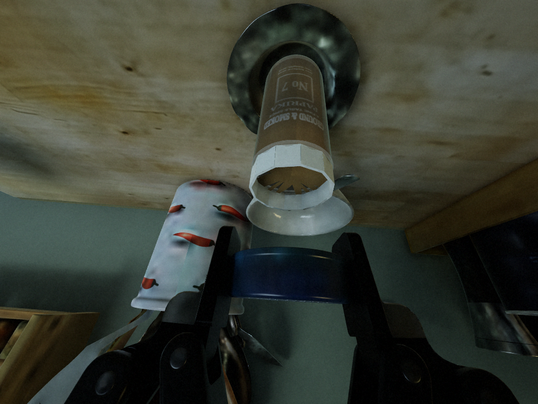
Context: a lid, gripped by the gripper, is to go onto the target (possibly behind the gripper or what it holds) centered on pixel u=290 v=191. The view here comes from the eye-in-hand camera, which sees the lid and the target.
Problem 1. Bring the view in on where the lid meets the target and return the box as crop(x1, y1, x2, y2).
crop(210, 130, 420, 340)
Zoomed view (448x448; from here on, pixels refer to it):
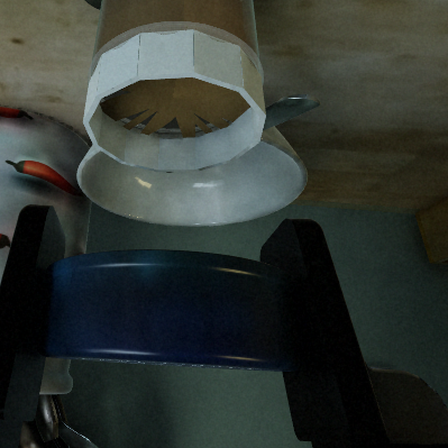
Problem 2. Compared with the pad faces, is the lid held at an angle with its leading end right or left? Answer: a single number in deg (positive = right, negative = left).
1
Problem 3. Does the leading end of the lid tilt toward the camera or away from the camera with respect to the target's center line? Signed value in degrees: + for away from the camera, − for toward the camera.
-1
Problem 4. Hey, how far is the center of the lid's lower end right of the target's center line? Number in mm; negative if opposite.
-1
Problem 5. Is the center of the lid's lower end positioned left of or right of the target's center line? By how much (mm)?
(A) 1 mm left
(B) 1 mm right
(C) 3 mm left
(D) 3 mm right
A
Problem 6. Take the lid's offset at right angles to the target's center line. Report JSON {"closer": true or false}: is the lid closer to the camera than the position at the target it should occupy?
{"closer": false}
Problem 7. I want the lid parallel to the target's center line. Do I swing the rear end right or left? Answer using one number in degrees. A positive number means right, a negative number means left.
-1
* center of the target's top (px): (172, 132)
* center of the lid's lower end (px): (164, 280)
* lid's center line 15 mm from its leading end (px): (164, 357)
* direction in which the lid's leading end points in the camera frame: [0.05, -0.88, 0.48]
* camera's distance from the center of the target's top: 10.1 cm
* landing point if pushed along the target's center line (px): (167, 140)
